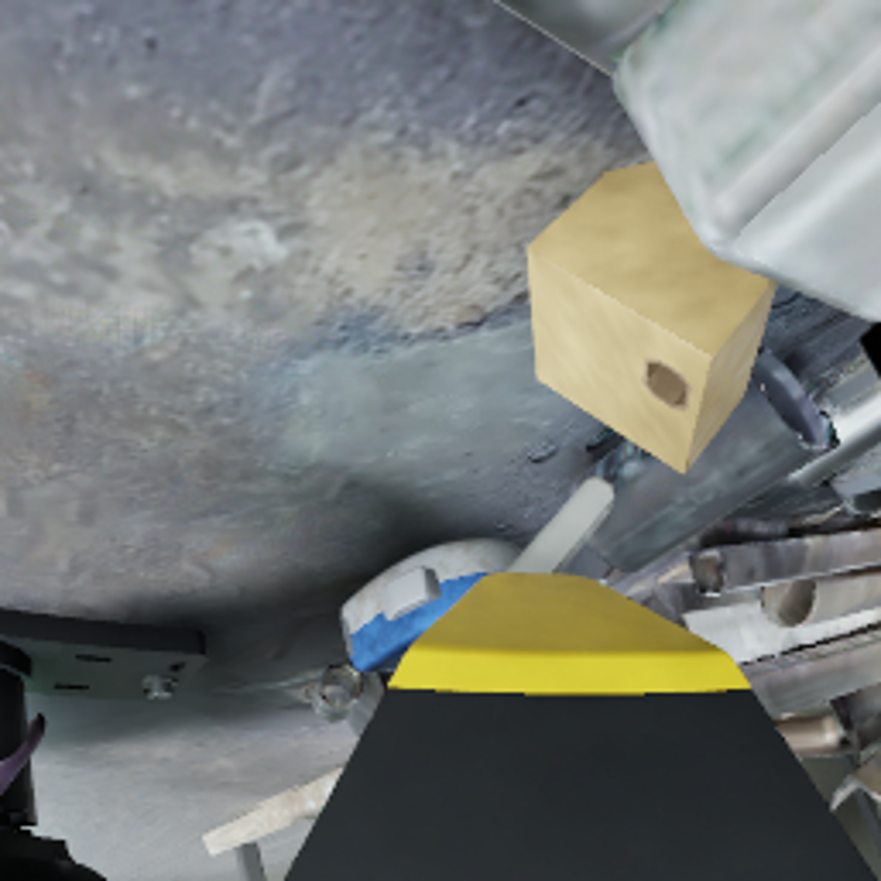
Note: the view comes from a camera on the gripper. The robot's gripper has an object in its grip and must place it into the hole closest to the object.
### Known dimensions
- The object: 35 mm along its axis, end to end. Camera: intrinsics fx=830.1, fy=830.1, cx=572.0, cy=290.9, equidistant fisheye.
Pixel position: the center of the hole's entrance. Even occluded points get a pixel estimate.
(666, 384)
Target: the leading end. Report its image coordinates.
(603, 489)
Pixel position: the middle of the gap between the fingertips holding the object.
(533, 592)
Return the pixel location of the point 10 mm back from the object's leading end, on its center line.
(570, 529)
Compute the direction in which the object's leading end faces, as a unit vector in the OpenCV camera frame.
[0.53, -0.46, 0.71]
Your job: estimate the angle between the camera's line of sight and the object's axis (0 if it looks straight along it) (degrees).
53°
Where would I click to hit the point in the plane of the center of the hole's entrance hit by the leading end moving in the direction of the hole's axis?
(688, 384)
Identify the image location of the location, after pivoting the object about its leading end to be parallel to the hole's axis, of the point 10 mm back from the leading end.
(565, 535)
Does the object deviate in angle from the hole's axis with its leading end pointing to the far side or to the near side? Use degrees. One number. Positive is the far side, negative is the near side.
17
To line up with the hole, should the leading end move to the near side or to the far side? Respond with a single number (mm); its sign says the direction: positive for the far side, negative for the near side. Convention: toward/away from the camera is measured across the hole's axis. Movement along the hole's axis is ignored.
5.1
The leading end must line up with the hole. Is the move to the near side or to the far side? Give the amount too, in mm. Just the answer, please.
far side, 5.1 mm
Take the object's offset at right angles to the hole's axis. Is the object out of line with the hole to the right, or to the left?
right
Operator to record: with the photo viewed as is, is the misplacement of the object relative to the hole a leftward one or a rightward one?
Rightward
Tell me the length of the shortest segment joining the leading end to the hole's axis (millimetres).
6.0 mm
